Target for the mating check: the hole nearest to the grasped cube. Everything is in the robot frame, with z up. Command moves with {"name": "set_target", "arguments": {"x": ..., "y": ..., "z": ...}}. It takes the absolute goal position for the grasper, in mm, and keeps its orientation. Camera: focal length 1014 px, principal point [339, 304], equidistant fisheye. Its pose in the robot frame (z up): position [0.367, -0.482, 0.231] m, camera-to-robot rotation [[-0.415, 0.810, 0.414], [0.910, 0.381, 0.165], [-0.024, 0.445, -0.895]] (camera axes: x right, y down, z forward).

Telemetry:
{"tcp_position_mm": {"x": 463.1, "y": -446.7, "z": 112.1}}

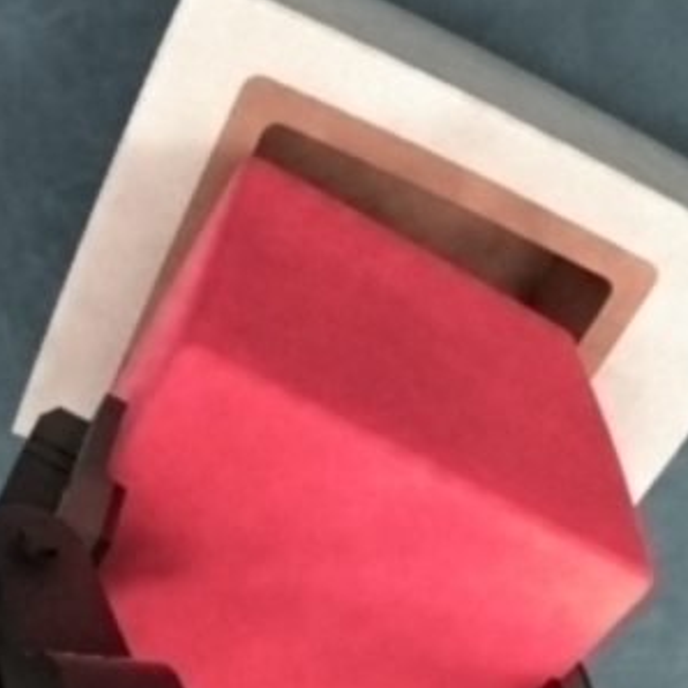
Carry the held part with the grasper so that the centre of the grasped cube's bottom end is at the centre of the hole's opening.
{"name": "set_target", "arguments": {"x": 455.6, "y": -441.7, "z": 109.8}}

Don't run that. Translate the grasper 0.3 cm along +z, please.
{"name": "set_target", "arguments": {"x": 463.1, "y": -446.7, "z": 115.1}}
